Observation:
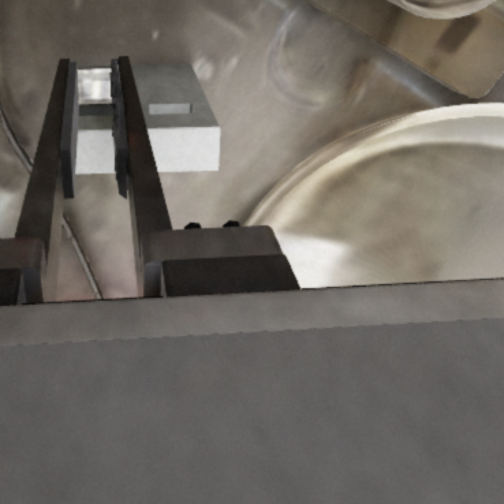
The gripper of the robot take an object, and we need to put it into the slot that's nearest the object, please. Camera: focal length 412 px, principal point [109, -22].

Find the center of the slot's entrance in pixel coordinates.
[97, 110]

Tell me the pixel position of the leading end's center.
[95, 102]

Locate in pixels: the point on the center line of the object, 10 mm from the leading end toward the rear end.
[94, 76]

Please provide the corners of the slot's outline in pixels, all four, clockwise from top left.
[75, 106], [119, 105], [120, 115], [74, 116]

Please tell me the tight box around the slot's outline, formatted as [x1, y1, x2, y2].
[74, 105, 120, 116]

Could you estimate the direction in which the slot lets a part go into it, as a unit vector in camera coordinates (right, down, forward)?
[0.02, 0.97, 0.24]

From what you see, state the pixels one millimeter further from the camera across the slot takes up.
1.3

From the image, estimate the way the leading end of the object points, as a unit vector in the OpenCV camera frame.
[0.04, 0.99, -0.11]

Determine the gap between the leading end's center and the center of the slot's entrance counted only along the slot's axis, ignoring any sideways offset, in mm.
7.3 mm

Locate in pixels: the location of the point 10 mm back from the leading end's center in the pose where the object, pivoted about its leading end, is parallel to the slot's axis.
[94, 79]

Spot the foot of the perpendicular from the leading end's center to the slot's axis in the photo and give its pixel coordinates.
[96, 94]

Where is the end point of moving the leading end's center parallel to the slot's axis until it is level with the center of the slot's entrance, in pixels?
[96, 119]

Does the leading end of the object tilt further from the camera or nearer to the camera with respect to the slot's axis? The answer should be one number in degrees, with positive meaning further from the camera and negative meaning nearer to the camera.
-20

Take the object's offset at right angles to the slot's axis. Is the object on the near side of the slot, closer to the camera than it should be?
Yes

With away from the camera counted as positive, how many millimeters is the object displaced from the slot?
-6.3 mm
